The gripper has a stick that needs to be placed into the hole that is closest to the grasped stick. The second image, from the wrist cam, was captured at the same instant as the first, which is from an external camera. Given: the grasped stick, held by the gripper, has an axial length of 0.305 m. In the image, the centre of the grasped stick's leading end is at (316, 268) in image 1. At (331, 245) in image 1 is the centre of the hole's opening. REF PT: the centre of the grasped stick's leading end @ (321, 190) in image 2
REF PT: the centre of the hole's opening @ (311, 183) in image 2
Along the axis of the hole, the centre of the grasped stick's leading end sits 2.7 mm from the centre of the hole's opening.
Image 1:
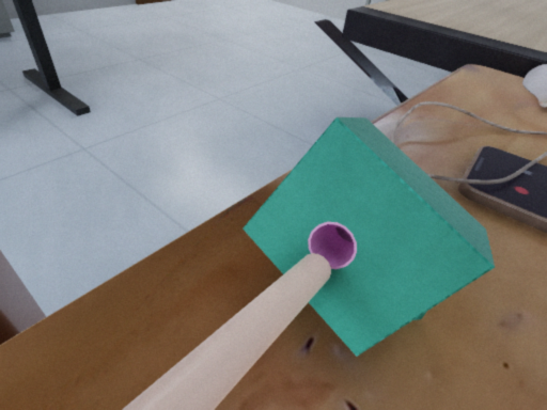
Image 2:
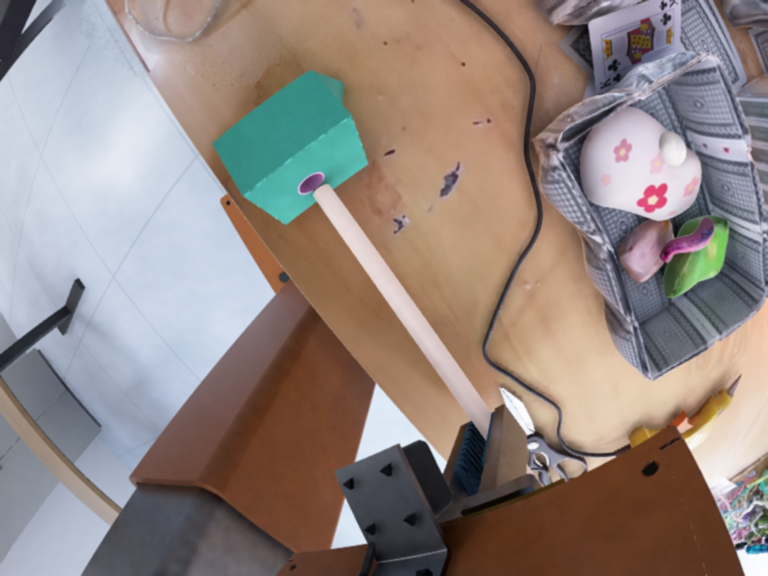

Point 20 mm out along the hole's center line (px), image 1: (308, 268)
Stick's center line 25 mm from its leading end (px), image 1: (283, 300)
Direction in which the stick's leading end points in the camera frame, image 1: [0.47, -0.20, 0.86]
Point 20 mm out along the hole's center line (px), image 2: (331, 211)
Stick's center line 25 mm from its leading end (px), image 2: (346, 224)
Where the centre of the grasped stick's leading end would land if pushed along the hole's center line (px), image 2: (318, 186)
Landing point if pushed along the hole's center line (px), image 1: (318, 265)
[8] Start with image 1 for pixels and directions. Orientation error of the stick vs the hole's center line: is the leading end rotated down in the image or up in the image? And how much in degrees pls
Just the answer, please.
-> 1.0° down
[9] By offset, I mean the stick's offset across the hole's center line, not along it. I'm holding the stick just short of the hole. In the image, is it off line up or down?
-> down
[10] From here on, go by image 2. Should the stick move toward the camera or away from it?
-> toward
